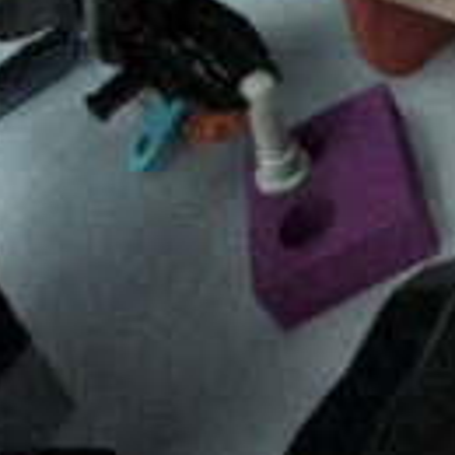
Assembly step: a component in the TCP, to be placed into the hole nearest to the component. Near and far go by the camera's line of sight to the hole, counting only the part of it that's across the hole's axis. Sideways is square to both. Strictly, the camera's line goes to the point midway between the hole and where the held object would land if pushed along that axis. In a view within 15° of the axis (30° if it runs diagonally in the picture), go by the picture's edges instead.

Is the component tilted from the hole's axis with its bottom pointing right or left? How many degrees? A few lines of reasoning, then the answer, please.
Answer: Bottom at (285, 175)
50 mm back along its center line: (260, 95)
If it were straight, that would be at (235, 97)
The difference has a component of 22.7 px right
At about 2.26 px/mm, that's 22.7 / 2.26 = 10.0 mm
Its upper end leans asin(10.0 / 50) = 12° that way, so its bottom points left
Answer: left, 12 degrees
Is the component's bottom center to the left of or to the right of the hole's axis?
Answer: left
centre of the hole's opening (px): (298, 154)
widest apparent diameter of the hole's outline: 62 px
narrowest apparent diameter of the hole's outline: 34 px
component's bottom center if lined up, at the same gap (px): (296, 149)
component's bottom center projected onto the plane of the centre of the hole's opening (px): (287, 180)
